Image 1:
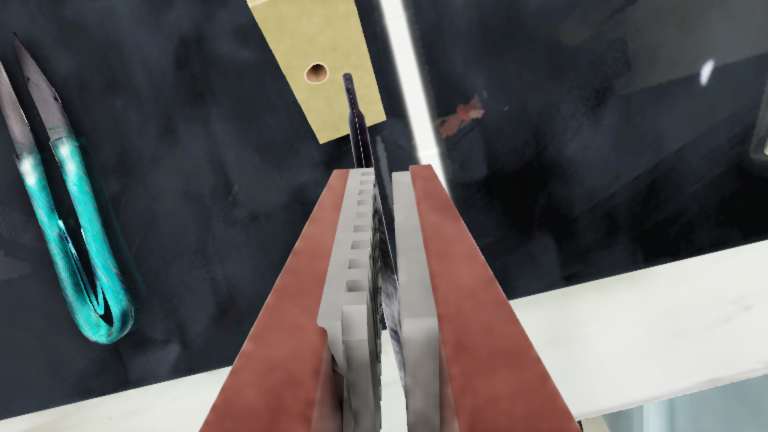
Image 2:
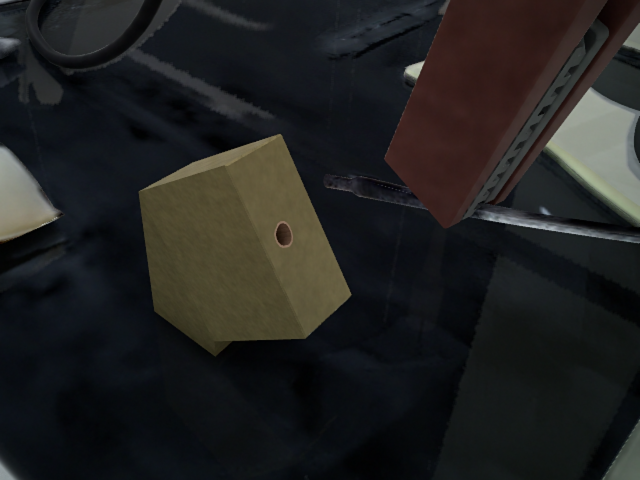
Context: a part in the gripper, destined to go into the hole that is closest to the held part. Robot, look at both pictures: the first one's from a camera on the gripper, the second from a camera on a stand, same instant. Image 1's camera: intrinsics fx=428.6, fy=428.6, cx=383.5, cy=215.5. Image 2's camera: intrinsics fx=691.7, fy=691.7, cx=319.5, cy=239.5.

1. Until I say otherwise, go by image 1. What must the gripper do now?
Swing the part's back end 6° right and 16° towards the camera, pivoting on its leading end. Move the part 6 mm left and 9 mm away from the camera. Then guide it straight in.
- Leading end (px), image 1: (346,75)
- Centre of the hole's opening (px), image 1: (317,73)
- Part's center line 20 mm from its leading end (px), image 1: (367,166)
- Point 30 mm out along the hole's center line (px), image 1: (349,171)
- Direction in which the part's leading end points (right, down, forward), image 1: [-0.22, -0.95, 0.22]
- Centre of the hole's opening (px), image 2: (283,234)
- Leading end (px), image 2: (325,180)
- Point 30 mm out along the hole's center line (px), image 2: (381,216)
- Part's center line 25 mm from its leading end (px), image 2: (414,195)
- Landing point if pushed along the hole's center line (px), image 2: (284,190)
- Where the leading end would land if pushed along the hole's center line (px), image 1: (331,33)
